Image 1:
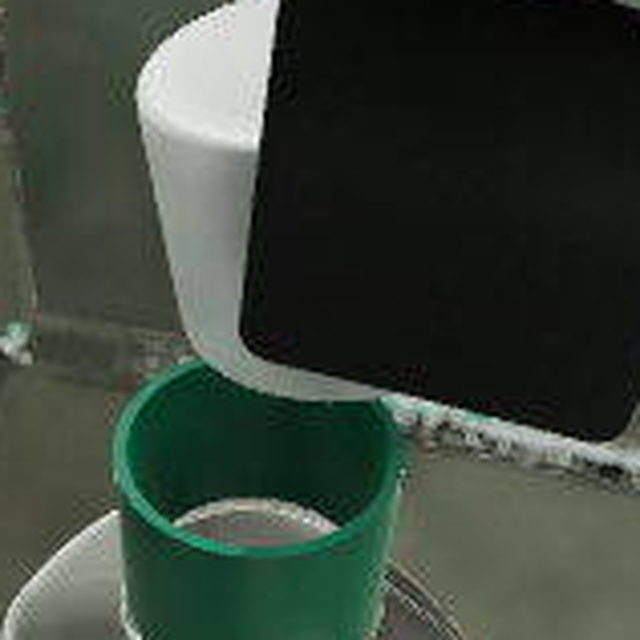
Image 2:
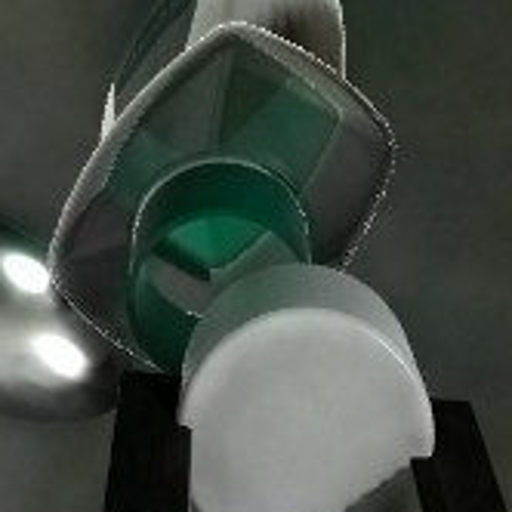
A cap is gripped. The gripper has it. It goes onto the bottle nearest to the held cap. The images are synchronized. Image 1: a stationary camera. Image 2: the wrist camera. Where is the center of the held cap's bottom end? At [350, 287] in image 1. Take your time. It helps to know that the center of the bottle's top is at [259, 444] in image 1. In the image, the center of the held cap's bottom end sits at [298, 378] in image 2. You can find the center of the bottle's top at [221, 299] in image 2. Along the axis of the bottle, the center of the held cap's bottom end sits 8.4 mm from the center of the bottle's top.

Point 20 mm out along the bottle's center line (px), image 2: [220, 386]
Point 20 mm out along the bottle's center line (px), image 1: [272, 201]
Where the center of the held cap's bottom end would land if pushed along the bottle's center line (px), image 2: [294, 342]
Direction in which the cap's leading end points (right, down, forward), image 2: [-0.01, 0.01, 1.00]
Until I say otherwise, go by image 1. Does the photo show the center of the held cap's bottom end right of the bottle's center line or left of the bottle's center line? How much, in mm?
Right, 5.4 mm
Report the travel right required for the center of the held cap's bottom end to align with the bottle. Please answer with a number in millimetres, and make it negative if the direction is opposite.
-5.4
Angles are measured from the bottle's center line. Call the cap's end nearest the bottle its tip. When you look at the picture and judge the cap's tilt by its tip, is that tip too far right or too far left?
The tip is too far right.
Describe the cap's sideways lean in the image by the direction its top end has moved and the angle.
Left, 10°
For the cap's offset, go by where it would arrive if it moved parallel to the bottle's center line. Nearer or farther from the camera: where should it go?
nearer
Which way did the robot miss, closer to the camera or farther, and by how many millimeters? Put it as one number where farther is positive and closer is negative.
+7.5 mm
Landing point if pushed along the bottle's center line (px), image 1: [340, 377]
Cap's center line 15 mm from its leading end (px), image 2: [303, 427]
